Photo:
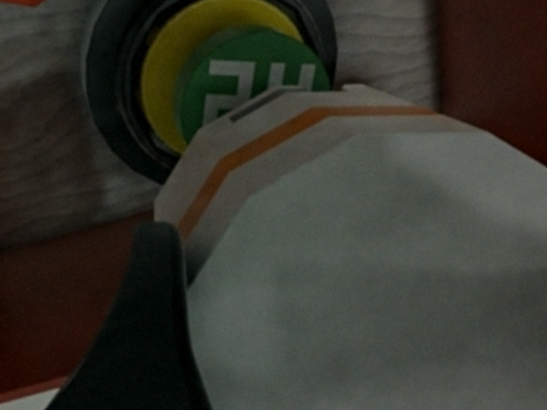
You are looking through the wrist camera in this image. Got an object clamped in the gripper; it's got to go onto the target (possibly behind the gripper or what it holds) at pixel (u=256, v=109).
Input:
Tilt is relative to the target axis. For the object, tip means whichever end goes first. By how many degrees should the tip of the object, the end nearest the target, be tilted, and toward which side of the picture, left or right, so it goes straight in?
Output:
5° to the left

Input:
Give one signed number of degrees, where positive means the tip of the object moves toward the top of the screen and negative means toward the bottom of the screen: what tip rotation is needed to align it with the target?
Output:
5

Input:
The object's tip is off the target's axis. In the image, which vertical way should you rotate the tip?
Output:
Up

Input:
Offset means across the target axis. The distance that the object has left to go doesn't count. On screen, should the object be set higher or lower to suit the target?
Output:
higher

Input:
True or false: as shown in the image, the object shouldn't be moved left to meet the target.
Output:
False
